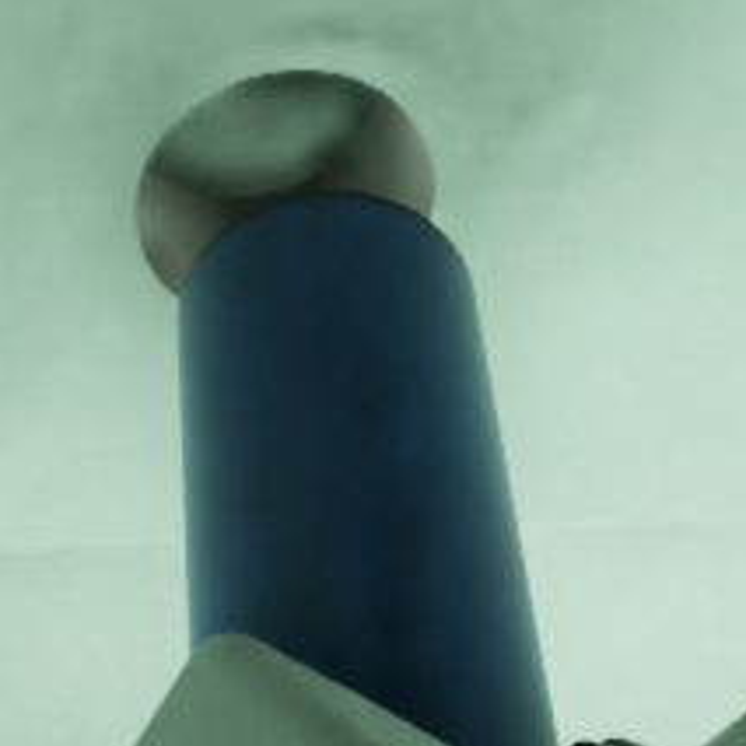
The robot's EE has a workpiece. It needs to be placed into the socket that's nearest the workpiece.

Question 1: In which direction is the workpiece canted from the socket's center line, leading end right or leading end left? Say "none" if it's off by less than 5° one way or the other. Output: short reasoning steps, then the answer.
Leading end at (327, 313)
30 mm back along its center line: (367, 674)
If it were straight, that would be at (453, 684)
The difference has a component of 78.1 px left
At about 21.99 px/mm, that's 78.1 / 21.99 = 3.6 mm
Its back end leans asin(3.6 / 30) = 7° that way, so its leading end points right
Final answer: right

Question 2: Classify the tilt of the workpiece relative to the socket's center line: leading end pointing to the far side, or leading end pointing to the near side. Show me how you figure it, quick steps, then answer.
If it were straight, the workpiece would be seen about 37° from end-on
It's seen about 33° from end-on
Its back end leans 37 - 33 = 4° to the near side, so its leading end points to the far side
Final answer: far side

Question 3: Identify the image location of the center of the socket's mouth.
(287, 203)

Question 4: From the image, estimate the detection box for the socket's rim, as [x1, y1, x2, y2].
[137, 71, 432, 324]

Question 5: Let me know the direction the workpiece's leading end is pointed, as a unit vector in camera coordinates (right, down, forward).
[-0.14, -0.56, 0.82]

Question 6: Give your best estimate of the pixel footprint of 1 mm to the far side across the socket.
14.8

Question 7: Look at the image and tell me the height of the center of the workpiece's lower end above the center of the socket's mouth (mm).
9.9

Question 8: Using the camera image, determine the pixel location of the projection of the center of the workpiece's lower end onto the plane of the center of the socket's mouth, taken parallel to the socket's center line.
(293, 212)
